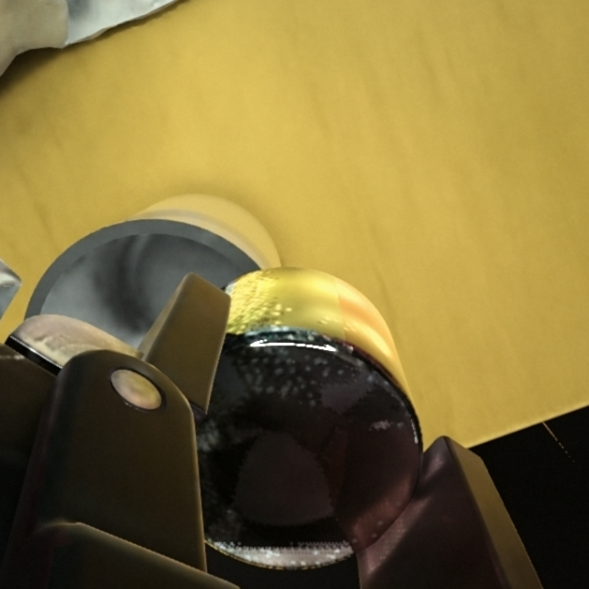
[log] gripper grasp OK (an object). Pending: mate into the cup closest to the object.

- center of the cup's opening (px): (156,355)
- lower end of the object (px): (287,367)
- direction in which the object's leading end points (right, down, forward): [0.07, -0.27, 0.96]
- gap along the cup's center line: 23.4 mm
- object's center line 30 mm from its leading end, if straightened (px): (291,439)
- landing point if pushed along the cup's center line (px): (286,330)

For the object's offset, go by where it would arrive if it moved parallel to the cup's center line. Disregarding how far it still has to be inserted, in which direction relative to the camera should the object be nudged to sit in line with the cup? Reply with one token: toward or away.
away

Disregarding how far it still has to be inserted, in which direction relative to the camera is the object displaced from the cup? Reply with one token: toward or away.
toward

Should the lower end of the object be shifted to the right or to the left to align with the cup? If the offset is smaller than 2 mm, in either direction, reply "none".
left

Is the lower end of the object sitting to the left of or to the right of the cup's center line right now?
right

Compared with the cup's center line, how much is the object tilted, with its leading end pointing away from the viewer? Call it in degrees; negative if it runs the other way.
-4.8
